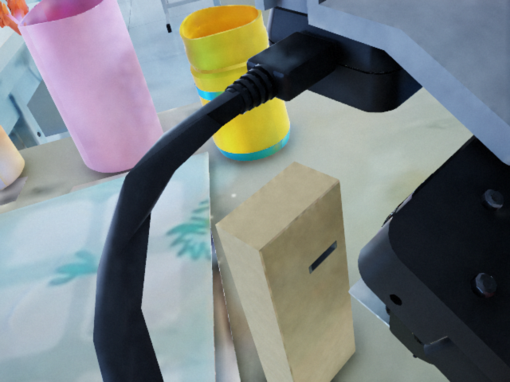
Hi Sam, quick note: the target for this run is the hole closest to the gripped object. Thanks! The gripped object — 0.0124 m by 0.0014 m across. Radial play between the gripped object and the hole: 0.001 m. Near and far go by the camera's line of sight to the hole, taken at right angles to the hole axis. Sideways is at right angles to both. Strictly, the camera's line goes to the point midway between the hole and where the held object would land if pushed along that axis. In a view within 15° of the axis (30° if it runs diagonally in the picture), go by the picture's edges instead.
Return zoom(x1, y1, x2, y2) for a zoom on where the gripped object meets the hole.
zoom(280, 230, 390, 340)
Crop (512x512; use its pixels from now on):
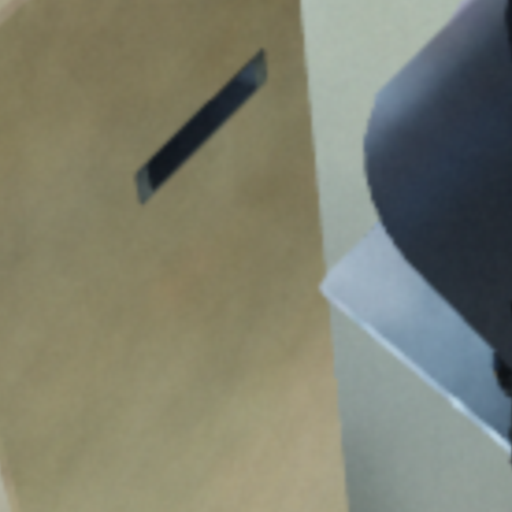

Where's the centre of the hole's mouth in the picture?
[202, 125]

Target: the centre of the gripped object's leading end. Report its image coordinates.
[365, 236]

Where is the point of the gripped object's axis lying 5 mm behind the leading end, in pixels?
[412, 276]

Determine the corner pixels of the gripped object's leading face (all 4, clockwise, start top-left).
[413, 183], [410, 190], [316, 289], [318, 282]

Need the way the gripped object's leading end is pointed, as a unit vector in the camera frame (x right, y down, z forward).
[-0.70, -0.59, 0.40]

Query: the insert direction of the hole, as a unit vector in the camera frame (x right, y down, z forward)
[-0.70, -0.35, 0.62]

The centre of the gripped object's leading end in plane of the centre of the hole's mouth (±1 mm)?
no

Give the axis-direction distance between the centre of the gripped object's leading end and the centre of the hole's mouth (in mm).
15.0

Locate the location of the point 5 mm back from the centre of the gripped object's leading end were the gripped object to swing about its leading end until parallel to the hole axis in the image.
[416, 264]

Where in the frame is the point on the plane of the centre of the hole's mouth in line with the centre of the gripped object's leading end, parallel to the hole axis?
[221, 156]

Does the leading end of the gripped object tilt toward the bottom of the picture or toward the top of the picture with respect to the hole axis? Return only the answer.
up

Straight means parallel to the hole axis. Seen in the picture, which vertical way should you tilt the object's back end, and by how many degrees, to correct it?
Up, 12°

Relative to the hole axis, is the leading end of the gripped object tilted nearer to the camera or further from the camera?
nearer

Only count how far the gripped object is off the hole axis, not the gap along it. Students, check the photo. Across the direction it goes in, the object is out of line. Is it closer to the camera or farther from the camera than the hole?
Farther
